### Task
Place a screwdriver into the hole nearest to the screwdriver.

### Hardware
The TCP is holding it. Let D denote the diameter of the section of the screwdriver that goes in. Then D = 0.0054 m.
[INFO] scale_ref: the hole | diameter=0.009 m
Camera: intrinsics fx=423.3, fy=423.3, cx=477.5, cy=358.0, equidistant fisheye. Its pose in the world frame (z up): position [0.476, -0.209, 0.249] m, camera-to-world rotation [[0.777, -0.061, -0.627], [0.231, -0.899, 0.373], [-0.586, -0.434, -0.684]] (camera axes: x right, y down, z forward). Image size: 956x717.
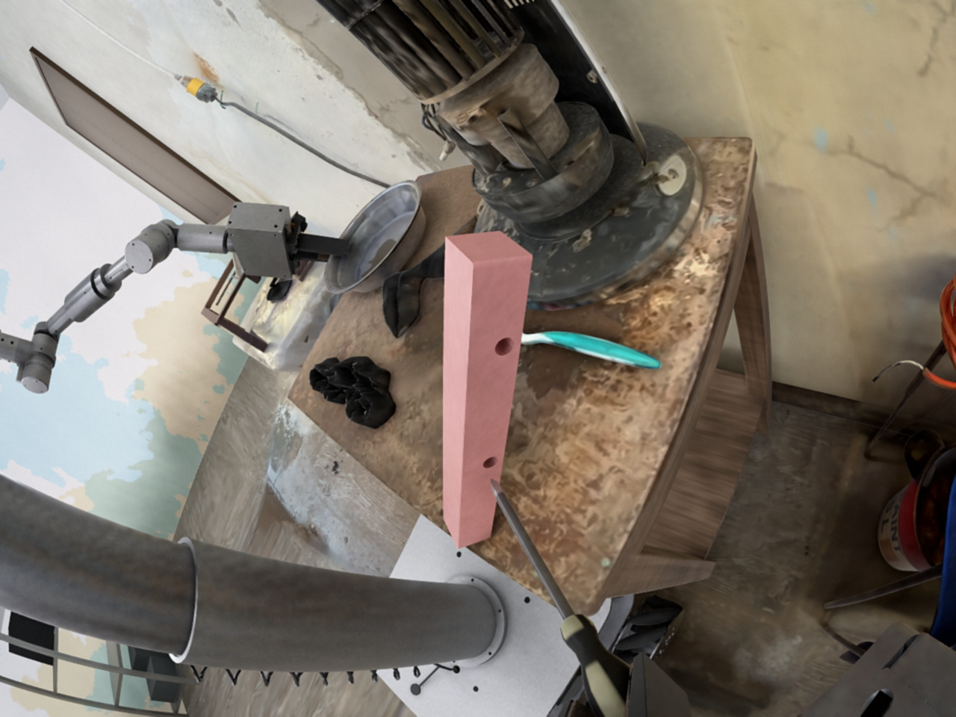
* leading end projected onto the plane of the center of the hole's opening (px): [486, 470]
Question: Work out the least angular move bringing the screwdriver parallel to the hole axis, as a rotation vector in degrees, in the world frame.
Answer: [8, 9, -4]
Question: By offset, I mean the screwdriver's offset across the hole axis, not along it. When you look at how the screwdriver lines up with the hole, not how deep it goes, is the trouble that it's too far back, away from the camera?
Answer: Yes
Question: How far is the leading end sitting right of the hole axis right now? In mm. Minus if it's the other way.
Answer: -4.3
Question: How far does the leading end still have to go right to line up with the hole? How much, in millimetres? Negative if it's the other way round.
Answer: 4.3
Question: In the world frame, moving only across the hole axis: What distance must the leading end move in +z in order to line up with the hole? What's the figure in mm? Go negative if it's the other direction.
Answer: 3.2
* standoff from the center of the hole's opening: 6.2 mm
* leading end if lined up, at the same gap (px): [495, 470]
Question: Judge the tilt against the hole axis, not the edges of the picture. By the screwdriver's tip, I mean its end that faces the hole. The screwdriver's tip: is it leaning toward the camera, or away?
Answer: away
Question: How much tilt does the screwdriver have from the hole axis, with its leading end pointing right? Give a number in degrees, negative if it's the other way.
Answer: 0.9
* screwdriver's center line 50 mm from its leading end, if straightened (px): [536, 555]
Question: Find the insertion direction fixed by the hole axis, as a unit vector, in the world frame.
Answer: [-0.73, 0.68, 0.00]
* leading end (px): [491, 479]
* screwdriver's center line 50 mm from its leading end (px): [529, 547]
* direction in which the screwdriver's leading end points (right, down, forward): [-0.32, -0.42, 0.85]
